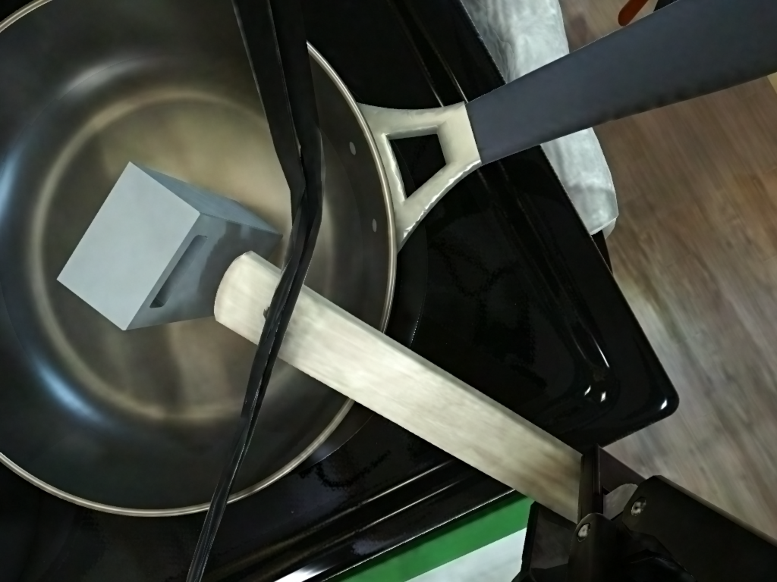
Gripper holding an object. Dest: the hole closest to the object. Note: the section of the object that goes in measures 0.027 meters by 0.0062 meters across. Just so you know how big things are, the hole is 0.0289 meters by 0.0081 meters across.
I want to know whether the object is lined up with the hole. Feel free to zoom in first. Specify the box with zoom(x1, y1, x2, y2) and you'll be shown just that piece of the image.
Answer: zoom(40, 130, 420, 510)
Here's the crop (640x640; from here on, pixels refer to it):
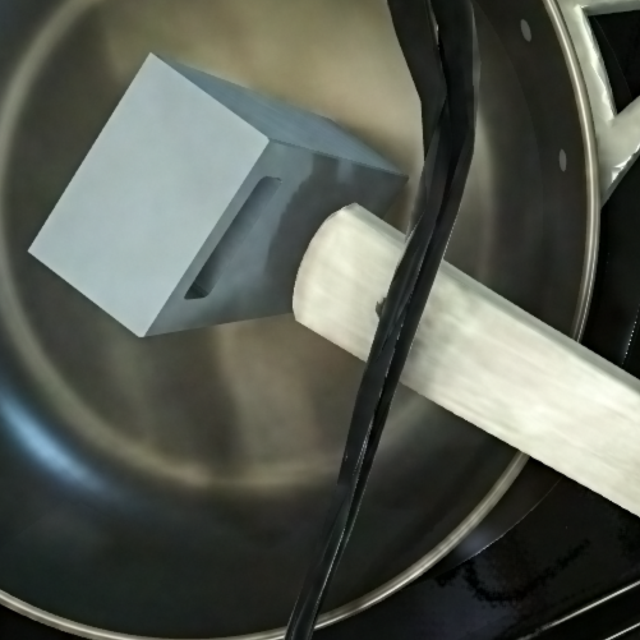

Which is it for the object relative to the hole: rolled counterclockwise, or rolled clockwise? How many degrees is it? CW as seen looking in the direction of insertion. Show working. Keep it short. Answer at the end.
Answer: Across its leading end, its midline runs from x=291, y=292 to x=327, y=210
Matched to the hole, that would run from x=284, y=296 to x=333, y=208
So it's rolled about 17° counterclockwise
Final answer: 17 deg counterclockwise

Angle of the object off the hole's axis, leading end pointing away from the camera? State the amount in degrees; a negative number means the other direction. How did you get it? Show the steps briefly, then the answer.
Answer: If it were straight, the object would be seen about 68° from end-on
It's seen about 73° from end-on
Its back end leans 73 - 68 = 5° farther from the camera, so its leading end points closer to the camera
Final answer: -5

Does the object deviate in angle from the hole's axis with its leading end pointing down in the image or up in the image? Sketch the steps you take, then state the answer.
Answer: Leading end at x=308, y=252
50 mm back along its center line: x=530, y=383
If it were straight, that would be at x=515, y=405
The difference has a component of 26.8 px up in the image
At about 5.28 px/mm, that's 26.8 / 5.28 = 5.1 mm
Its back end leans asin(5.1 / 50) = 6° that way, so its leading end points down in the image
Final answer: Down

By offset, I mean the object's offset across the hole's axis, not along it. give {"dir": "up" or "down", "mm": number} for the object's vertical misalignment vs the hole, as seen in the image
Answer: {"dir": "up", "mm": 6.4}

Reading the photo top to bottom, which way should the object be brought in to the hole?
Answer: Toward the bottom

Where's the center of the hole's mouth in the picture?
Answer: x=233, y=238

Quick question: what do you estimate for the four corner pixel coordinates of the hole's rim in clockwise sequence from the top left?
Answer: x=261, y=175, x=284, y=179, x=207, y=297, x=181, y=300

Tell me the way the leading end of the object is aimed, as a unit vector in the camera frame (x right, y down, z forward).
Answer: [-0.86, -0.51, -0.01]

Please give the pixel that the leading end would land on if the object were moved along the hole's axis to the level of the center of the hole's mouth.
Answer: x=255, y=213
